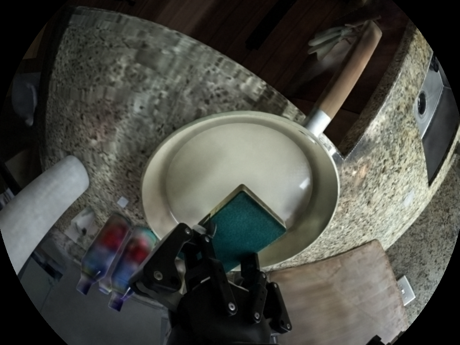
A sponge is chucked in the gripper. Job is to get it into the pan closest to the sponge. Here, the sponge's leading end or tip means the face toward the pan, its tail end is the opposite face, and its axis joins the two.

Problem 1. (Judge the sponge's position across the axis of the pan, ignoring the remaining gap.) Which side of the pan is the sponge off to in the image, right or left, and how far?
Left, 14.8 mm
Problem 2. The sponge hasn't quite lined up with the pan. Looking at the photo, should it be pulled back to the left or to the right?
It should be pulled back to the right.
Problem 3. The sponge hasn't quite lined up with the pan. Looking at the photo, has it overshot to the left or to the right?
It has overshot to the left.
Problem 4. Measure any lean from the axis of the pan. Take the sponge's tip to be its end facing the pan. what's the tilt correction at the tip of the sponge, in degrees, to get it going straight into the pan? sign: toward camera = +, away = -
+10°
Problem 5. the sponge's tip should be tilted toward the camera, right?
yes
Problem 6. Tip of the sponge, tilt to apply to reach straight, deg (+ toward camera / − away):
10°
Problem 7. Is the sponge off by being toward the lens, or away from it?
Toward the lens, 14.2 mm.
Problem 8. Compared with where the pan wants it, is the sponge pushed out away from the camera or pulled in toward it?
Pulled in
